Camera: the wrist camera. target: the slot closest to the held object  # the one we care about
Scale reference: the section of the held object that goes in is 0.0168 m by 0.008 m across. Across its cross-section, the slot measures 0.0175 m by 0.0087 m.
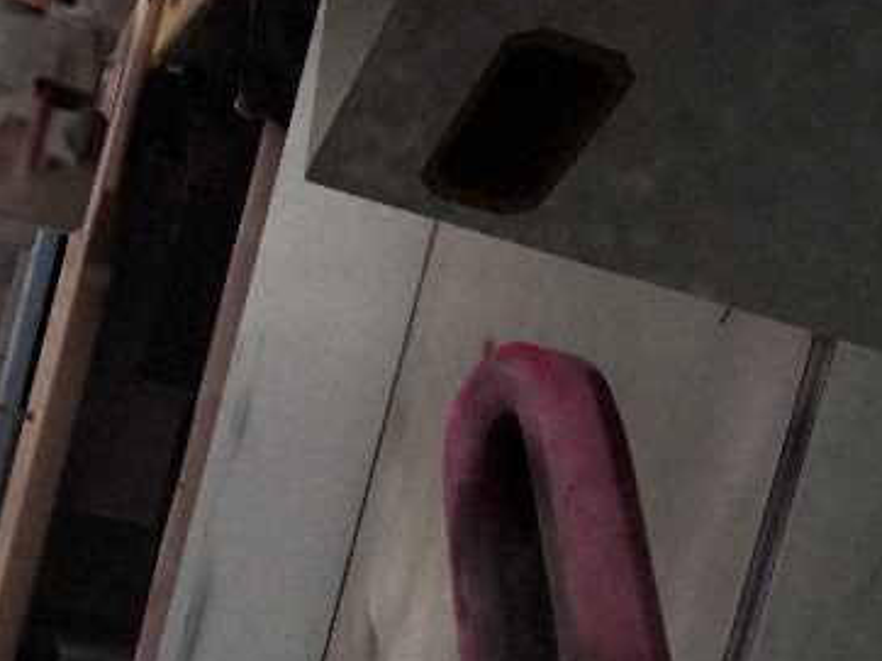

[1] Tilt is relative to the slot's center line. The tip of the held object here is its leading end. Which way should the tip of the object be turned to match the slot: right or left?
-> Right

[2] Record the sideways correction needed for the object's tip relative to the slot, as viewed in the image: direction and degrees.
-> Right, 11.1°

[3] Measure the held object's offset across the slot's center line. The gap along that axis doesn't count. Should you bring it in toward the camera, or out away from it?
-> In toward the camera

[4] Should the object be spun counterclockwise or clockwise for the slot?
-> Counterclockwise

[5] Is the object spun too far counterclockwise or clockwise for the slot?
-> Clockwise

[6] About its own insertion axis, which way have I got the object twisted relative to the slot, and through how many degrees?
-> Clockwise, through 9.6 degrees.
